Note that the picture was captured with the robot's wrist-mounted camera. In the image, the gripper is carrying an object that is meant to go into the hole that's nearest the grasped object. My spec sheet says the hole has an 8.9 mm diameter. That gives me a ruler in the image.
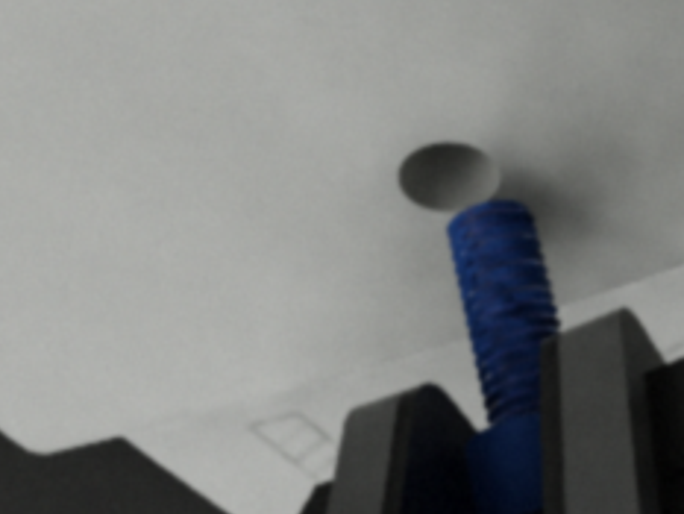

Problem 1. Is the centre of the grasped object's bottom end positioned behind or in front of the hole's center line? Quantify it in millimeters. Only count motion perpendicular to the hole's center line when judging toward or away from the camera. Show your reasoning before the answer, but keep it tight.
Leading end at [489, 221], hole at [448, 179]
Gap along the axis ≈ 3.5 mm
Pushed straight in, it lands at [489, 193]
Its miss has a component of 13.9 px away from the viewer
Scale that way ≈ 7.48 px/mm
Offset = 13.9 / 7.48 = 1.9 mm
Answer: 1.9 mm behind

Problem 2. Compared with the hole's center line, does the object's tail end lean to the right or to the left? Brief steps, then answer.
Leading end at [489, 221]
20 mm back along its center line: [537, 431]
If it were straight, that would be at [492, 409]
The difference has a component of 48.1 px to the right
At about 12.45 px/mm, that's 48.1 / 12.45 = 3.9 mm
Its tail end leans asin(3.9 / 20) = 11° that way, so its leading end points to the left
Answer: right

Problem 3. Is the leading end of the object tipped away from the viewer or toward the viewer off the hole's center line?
toward

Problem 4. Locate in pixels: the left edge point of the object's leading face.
[445, 229]

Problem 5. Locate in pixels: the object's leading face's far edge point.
[487, 241]

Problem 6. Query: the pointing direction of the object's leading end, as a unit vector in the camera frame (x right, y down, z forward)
[-0.16, -0.77, 0.61]

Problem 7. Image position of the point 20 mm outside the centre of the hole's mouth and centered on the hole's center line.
[445, 360]
